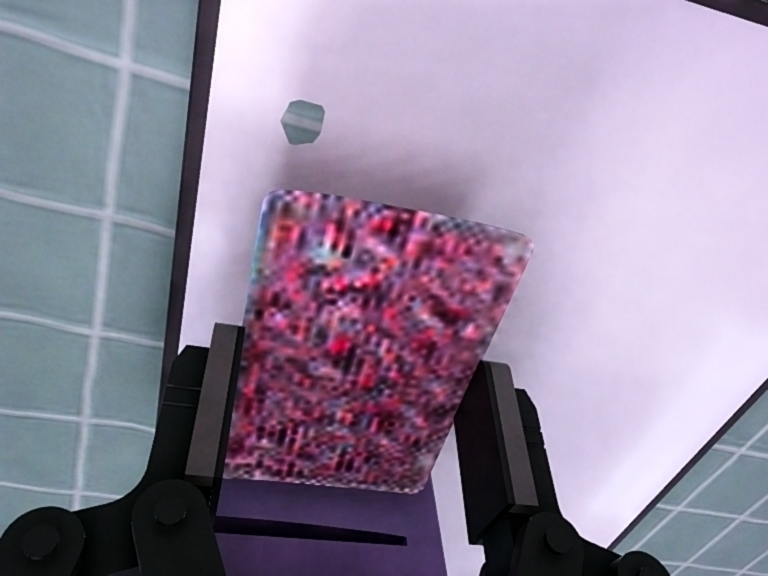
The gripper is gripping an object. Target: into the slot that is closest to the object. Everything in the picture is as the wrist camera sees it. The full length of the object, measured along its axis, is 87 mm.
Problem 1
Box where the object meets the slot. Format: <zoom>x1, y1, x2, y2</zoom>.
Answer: <zoom>50, 116, 510, 576</zoom>
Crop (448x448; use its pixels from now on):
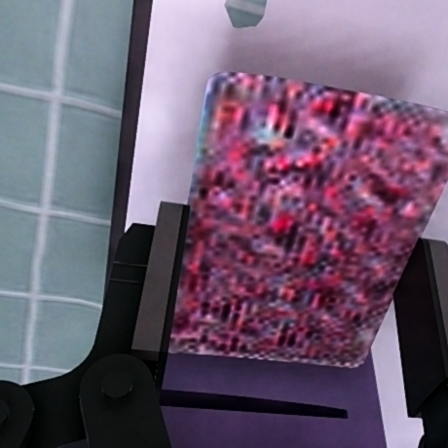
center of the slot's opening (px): (249, 403)
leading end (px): (265, 359)
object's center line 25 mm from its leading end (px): (284, 298)
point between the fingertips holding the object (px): (300, 252)
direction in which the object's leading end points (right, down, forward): [-0.25, 0.81, 0.54]
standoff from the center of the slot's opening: 19 mm
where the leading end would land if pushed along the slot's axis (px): (252, 394)
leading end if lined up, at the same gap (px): (262, 368)
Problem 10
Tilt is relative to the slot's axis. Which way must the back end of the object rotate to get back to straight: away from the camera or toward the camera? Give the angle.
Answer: Toward the camera, 4°
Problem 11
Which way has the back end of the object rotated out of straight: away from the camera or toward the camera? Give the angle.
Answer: Away from the camera, 4°
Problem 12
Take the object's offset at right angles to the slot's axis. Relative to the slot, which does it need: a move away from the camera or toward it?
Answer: toward
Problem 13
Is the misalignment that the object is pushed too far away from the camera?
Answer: Yes
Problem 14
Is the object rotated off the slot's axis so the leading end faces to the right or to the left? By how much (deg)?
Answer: right, 2°
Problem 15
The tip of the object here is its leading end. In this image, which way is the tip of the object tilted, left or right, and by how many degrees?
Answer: Right, 2 degrees
